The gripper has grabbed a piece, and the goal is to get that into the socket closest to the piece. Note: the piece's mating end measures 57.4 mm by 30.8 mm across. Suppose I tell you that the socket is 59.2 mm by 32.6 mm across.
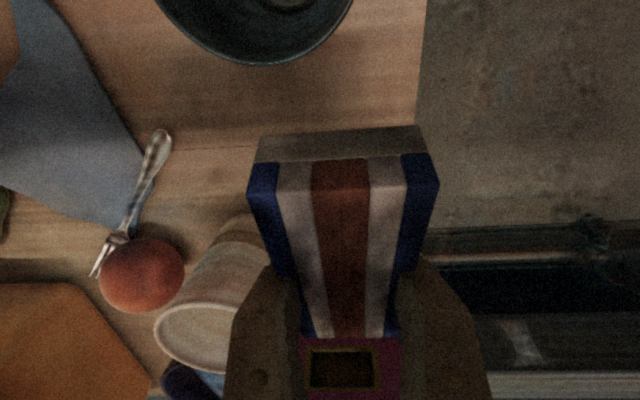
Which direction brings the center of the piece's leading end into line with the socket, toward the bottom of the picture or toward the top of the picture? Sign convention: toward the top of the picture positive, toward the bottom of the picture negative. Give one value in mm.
1.6
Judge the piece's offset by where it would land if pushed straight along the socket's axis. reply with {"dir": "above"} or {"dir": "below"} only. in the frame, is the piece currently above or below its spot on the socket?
{"dir": "below"}
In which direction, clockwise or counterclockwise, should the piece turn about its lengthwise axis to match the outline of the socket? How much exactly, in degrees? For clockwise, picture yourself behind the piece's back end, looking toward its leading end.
0.1° counterclockwise
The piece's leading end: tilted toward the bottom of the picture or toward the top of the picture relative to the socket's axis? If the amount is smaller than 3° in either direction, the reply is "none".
none
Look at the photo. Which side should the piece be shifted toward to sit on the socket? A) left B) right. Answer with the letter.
A
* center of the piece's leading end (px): (348, 313)
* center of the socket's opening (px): (341, 367)
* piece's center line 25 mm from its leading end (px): (347, 295)
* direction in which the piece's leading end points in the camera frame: [0.09, 0.68, 0.73]
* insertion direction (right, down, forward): [0.10, 0.68, 0.73]
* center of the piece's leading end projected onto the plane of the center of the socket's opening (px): (352, 368)
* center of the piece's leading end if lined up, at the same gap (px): (331, 311)
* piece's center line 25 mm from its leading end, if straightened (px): (347, 295)
